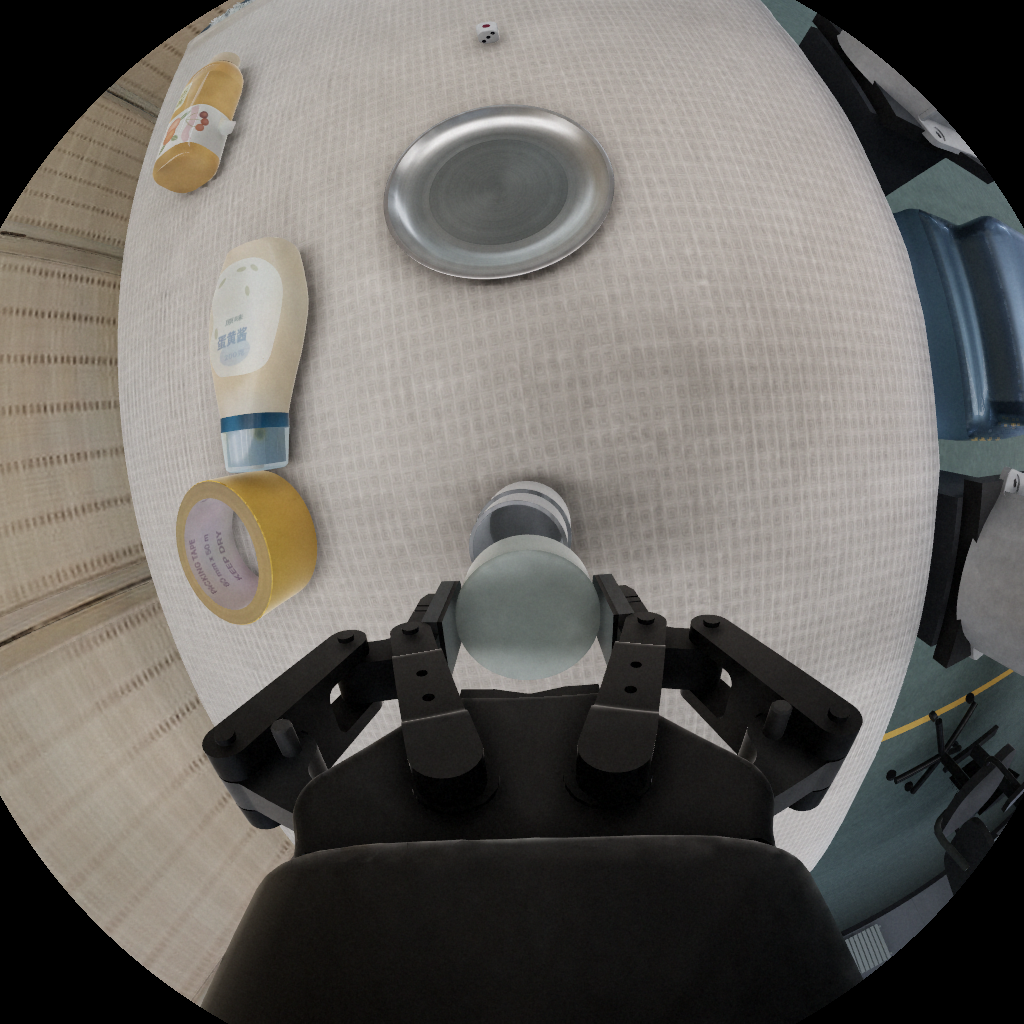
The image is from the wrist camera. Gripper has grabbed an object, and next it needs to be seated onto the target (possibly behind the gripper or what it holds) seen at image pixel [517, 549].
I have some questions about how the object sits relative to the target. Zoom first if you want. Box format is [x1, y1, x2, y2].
[370, 450, 650, 730]
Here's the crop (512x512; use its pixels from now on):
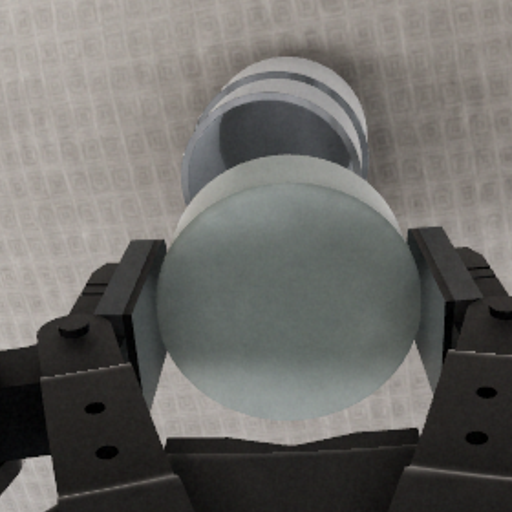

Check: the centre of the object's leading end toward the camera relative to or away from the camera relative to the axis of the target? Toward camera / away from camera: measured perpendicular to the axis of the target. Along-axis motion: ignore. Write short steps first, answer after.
Leading end at (287, 268), target at (270, 182)
Gap along the axis ≈ 23.8 mm
Pushed straight on, it lands at (296, 230)
Its miss has a component of 38.9 px away from the camera
Scale that way ≈ 3.82 px/mm
Offset = 38.9 / 3.82 = 10.2 mm
Final answer: Away

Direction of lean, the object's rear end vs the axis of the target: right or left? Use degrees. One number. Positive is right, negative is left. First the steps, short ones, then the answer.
Leading end at (287, 268)
20 mm back along its center line: (289, 308)
If it were straight, that would be at (279, 309)
The difference has a component of 9.2 px right
At about 5.17 px/mm, that's 9.2 / 5.17 = 1.8 mm
Its rear end leans asin(1.8 / 20) = 5° that way, so its leading end points left
Final answer: 5

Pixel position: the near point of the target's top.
(293, 94)

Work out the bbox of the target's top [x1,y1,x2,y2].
[181, 93, 360, 265]

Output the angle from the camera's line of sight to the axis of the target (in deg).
18°

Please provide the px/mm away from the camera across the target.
3.9

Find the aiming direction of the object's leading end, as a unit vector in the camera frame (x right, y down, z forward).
[0.03, -0.19, 0.98]

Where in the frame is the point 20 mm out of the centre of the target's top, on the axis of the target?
(260, 209)

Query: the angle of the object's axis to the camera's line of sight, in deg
23°
